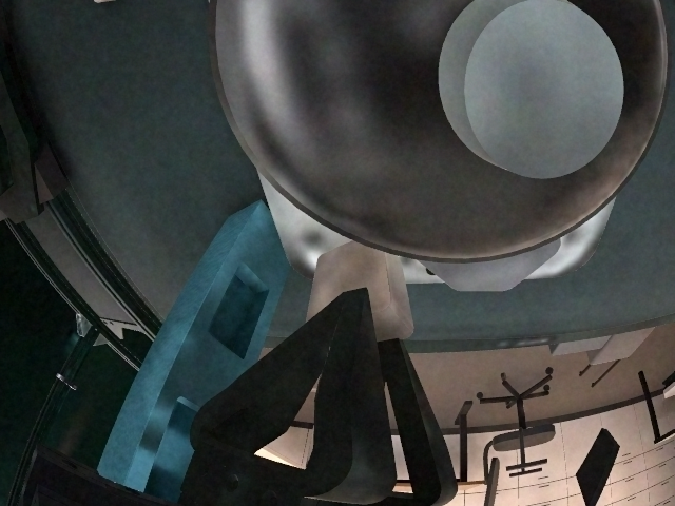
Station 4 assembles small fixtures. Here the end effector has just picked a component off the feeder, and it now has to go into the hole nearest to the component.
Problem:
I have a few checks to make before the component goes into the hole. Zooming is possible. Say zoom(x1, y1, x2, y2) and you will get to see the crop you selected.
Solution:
zoom(110, 180, 430, 500)
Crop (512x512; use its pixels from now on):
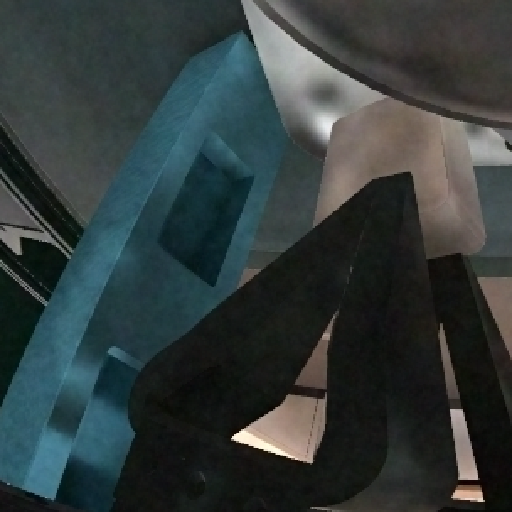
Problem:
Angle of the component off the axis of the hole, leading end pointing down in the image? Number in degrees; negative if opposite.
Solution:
4
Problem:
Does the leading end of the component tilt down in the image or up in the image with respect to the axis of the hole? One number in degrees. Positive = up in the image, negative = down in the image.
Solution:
-4
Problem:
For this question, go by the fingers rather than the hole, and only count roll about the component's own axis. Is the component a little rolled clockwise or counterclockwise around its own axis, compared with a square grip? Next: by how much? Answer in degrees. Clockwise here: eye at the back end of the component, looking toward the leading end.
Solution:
1° counterclockwise
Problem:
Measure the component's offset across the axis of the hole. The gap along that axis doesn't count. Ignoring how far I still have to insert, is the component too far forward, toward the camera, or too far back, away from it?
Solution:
It's too far back.
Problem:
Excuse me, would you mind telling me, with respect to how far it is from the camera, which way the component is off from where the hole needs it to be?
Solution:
Too far from the camera
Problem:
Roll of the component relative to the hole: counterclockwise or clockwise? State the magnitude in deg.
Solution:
2° counterclockwise
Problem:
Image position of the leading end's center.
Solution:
(343, 195)
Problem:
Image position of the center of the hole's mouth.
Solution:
(210, 205)
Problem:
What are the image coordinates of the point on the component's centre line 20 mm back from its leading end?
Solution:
(405, 174)
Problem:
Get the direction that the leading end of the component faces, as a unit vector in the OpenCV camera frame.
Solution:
[-0.83, 0.34, 0.43]
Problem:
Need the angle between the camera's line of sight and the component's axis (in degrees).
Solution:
59
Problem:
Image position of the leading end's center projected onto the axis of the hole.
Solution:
(313, 177)
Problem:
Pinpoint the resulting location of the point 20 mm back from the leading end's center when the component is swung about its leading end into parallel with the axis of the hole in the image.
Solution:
(406, 178)
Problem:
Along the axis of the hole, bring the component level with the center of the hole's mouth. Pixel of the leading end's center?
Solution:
(242, 219)
